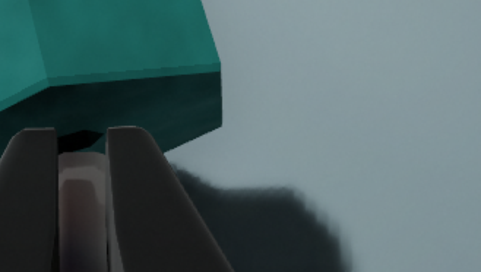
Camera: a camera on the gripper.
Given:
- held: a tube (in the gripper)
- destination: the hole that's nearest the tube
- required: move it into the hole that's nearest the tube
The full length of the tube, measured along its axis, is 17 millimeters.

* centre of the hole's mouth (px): (70,143)
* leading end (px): (81,157)
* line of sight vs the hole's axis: 73°
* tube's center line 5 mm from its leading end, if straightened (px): (97,218)
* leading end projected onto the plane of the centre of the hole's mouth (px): (75,130)

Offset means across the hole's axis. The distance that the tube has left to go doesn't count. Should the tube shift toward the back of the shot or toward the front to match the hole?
Toward the back

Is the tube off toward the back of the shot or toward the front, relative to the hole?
Toward the front

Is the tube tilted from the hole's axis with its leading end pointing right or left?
right

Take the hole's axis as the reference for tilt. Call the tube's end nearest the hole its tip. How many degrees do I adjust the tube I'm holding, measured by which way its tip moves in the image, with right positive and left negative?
-14°

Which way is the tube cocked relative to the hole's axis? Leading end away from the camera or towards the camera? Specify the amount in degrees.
towards, 5°

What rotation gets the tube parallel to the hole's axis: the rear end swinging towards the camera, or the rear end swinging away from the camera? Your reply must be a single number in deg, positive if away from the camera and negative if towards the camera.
-5

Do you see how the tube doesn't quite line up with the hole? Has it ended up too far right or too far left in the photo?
It's ended up too far right.

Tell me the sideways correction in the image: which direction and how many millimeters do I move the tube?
Left, 0.6 mm
